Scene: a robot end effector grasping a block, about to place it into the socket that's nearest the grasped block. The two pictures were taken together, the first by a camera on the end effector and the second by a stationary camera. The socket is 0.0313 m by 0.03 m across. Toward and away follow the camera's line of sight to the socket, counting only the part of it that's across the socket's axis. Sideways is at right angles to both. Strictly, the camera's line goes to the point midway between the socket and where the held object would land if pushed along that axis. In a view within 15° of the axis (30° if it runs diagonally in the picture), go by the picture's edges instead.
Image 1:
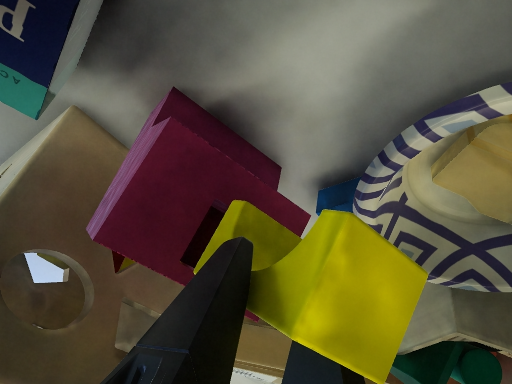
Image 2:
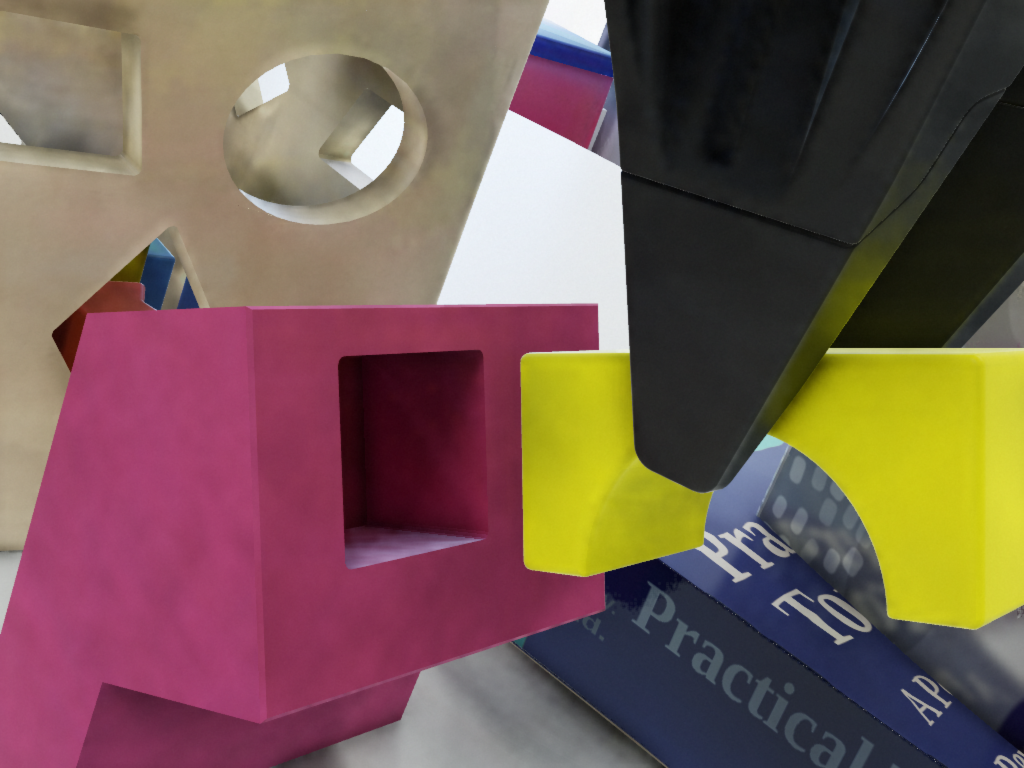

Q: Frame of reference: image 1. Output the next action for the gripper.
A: Move the block 5.2 mm farther from the camera. Then slide it straight in.
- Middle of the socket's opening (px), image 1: (227, 247)
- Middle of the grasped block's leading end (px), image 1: (245, 254)
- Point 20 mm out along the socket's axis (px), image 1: (248, 255)
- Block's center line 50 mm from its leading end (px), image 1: (339, 290)
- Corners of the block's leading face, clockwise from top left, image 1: (232, 198), (292, 239), (257, 308), (190, 272)
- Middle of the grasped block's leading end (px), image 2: (585, 452)
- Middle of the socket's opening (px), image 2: (418, 453)
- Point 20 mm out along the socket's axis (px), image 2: (523, 459)
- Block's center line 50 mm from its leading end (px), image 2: (939, 475)
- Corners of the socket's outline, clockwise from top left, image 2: (337, 356), (483, 349), (488, 538), (344, 570)
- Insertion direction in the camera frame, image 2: [-0.78, -0.01, 0.63]
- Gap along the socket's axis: 26.9 mm
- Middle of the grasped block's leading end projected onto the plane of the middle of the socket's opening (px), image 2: (441, 445)
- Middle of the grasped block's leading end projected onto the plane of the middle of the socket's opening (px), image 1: (216, 243)
